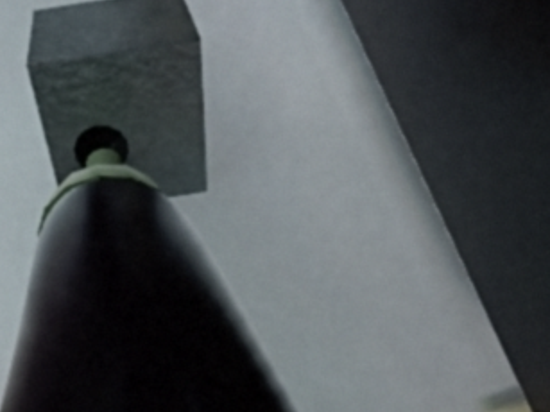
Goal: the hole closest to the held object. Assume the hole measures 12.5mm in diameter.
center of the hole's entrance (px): (101, 150)
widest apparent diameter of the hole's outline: 55 px
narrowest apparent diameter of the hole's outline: 48 px
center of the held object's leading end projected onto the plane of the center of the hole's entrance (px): (104, 161)
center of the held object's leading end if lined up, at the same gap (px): (101, 153)
